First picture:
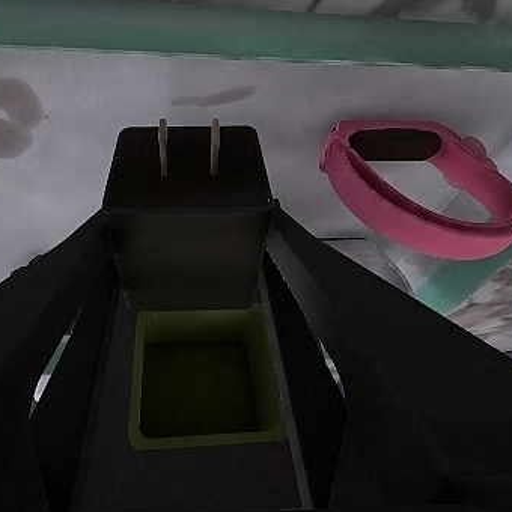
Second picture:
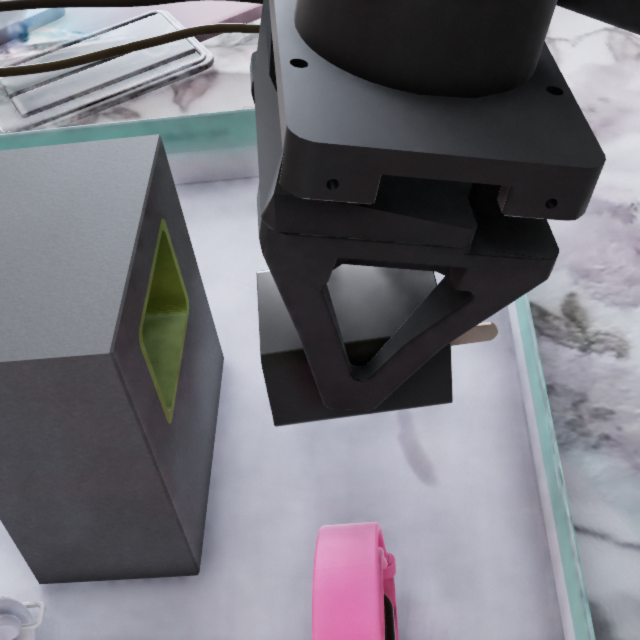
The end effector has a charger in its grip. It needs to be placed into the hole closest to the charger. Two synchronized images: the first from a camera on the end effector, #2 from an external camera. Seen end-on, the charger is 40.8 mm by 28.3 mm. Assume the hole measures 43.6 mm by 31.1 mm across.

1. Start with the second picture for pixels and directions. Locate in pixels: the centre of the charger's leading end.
(264, 347)
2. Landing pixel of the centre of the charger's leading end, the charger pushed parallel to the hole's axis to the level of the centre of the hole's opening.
(186, 354)
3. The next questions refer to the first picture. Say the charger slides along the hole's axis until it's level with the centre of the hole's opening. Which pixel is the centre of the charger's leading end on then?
(184, 293)
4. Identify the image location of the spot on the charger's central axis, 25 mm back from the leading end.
(189, 221)
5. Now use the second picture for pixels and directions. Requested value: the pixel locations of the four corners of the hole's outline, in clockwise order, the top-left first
(163, 225), (187, 305), (170, 416), (140, 335)
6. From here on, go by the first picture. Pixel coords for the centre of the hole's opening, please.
(207, 365)
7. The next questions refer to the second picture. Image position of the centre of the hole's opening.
(166, 319)
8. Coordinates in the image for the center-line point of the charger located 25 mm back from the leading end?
(349, 336)
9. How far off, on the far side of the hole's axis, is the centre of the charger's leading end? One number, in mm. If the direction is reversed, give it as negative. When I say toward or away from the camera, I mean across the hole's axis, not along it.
+20.1
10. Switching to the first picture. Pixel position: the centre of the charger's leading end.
(189, 263)
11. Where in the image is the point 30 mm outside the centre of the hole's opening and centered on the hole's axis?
(219, 331)
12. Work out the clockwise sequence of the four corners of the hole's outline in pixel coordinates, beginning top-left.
(145, 312), (260, 309), (282, 430), (137, 439)
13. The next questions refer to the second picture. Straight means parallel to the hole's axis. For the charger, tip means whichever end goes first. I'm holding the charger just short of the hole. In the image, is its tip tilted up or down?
Down
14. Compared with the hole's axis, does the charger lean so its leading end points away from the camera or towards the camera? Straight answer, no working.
Towards
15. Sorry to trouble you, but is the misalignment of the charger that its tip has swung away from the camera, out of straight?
No
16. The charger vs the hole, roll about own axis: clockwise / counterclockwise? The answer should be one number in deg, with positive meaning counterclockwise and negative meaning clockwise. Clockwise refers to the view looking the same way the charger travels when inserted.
-2.2
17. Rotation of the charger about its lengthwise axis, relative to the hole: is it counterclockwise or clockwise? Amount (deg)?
2.2 deg clockwise
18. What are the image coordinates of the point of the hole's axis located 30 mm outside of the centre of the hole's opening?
(274, 310)
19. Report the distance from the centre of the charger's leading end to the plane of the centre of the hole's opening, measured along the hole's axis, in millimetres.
23.3
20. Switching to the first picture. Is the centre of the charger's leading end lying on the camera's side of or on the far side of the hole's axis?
Far side
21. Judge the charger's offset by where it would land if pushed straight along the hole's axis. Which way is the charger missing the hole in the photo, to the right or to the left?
It's missing it to the left.
